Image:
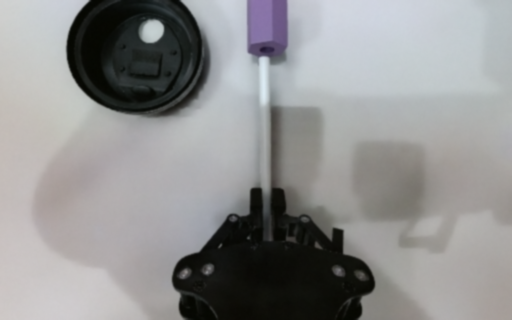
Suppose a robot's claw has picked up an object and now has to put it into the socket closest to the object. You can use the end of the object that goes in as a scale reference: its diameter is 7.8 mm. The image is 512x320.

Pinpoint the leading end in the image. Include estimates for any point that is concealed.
(264, 58)

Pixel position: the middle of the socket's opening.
(267, 49)

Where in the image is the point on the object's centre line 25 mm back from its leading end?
(264, 95)

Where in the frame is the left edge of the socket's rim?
(259, 50)

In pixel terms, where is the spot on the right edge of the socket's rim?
(274, 49)

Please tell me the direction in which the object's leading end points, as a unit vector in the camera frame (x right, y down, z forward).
[-0.01, -1.00, -0.04]

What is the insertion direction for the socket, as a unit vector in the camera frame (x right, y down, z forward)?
[-0.01, -1.00, -0.01]

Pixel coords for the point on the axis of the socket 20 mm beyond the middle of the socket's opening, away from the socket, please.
(267, 80)

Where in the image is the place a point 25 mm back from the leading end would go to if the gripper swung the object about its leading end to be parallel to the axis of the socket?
(264, 94)

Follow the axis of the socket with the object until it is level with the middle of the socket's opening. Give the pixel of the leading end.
(264, 54)

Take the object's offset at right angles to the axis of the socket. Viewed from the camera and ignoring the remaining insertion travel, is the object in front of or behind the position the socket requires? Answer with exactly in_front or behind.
behind

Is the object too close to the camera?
No.

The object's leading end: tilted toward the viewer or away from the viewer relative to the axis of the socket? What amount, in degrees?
1.7° toward

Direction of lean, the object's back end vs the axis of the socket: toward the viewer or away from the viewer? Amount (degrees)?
1.7° away

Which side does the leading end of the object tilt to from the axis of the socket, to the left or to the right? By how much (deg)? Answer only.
0.2° right

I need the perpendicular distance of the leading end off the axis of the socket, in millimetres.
7
